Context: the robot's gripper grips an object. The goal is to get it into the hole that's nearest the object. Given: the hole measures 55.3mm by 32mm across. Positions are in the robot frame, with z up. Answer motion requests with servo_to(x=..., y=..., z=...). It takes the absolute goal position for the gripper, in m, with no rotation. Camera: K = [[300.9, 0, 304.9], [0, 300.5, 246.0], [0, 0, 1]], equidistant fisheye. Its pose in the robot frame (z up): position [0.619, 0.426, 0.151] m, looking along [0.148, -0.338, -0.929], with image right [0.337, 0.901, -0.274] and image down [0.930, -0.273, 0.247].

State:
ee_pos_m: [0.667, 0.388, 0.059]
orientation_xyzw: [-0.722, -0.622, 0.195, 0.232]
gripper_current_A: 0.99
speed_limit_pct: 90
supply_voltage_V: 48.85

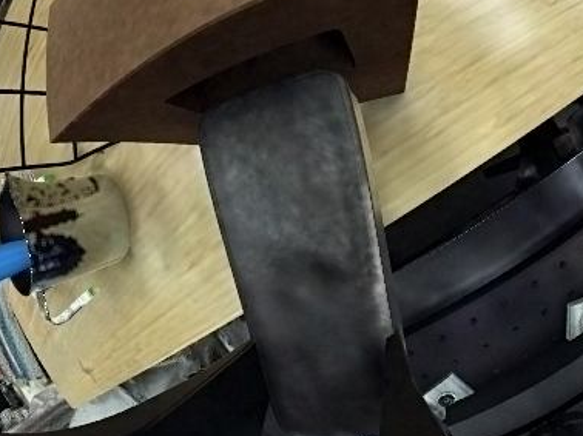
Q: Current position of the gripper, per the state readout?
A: [0.667, 0.388, 0.059]
